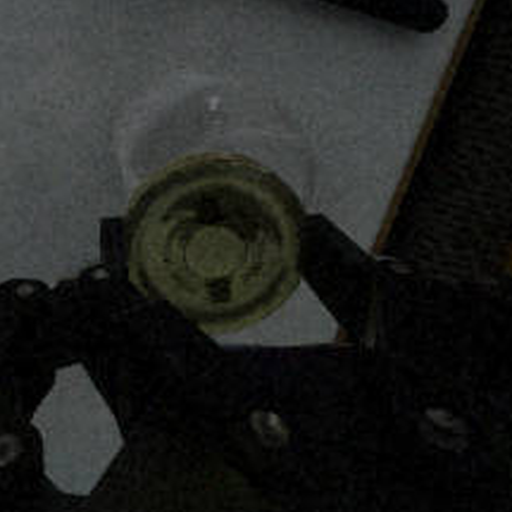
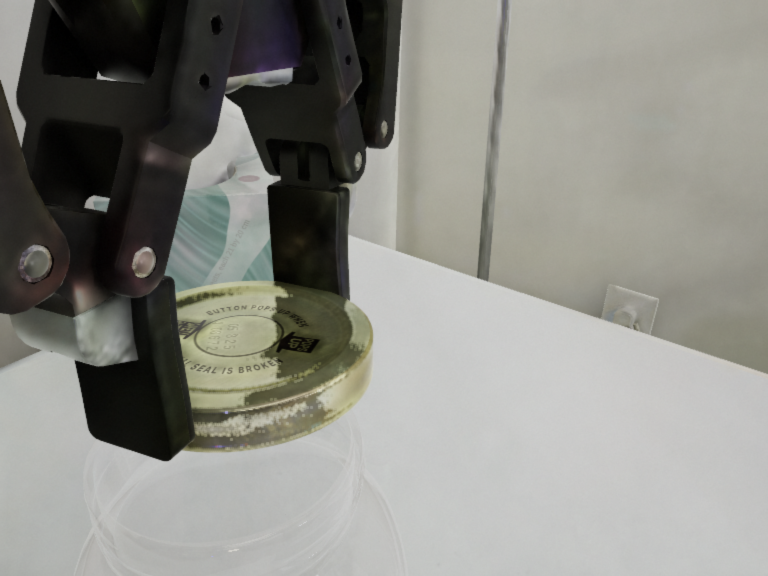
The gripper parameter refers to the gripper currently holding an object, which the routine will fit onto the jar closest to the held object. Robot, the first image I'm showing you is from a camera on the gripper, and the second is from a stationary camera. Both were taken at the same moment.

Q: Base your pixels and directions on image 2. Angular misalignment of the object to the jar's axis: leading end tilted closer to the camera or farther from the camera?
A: Closer
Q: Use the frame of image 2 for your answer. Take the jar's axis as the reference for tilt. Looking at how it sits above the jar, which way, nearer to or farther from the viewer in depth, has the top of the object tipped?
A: Away from the viewer
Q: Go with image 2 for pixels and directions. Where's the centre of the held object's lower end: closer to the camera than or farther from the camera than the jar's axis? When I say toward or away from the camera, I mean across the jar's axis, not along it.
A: Farther
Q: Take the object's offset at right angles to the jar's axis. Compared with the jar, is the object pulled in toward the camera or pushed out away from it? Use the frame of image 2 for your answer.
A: Pushed out
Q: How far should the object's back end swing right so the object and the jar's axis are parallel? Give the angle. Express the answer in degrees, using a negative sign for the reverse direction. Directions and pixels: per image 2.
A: -1
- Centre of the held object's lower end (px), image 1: [207, 239]
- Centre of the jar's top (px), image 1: [257, 210]
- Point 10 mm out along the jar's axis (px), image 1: [268, 220]
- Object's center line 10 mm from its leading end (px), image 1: [214, 252]
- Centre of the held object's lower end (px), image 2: [243, 369]
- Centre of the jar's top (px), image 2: [227, 439]
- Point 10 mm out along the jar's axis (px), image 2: [222, 404]
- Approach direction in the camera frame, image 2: [-0.02, 0.88, 0.47]
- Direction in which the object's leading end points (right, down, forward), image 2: [-0.02, 0.91, 0.41]
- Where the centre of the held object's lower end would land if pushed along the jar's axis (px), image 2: [245, 382]
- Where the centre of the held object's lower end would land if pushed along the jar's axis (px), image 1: [204, 234]
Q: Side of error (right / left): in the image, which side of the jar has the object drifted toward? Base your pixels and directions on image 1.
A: Left
